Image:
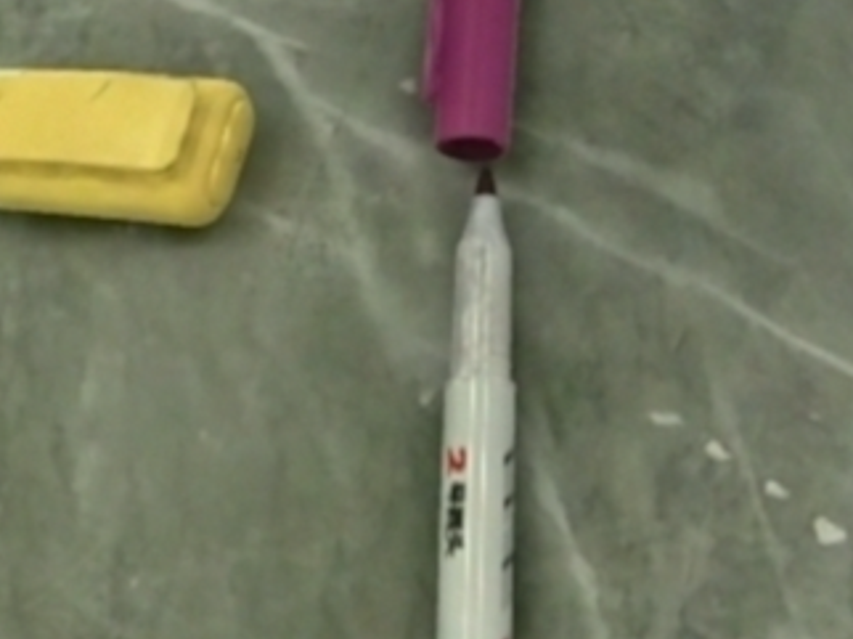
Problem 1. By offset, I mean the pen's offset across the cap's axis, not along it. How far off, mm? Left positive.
-2.4 mm
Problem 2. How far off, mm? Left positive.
-2.4 mm
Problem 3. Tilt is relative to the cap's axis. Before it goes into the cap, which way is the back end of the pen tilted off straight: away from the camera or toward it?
The back end is tilted 4° toward the camera.
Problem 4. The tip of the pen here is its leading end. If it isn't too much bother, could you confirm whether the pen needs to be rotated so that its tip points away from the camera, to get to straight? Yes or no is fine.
No
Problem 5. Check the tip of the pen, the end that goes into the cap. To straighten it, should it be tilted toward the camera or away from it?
Toward the camera
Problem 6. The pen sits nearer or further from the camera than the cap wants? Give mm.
Further, 4.4 mm.
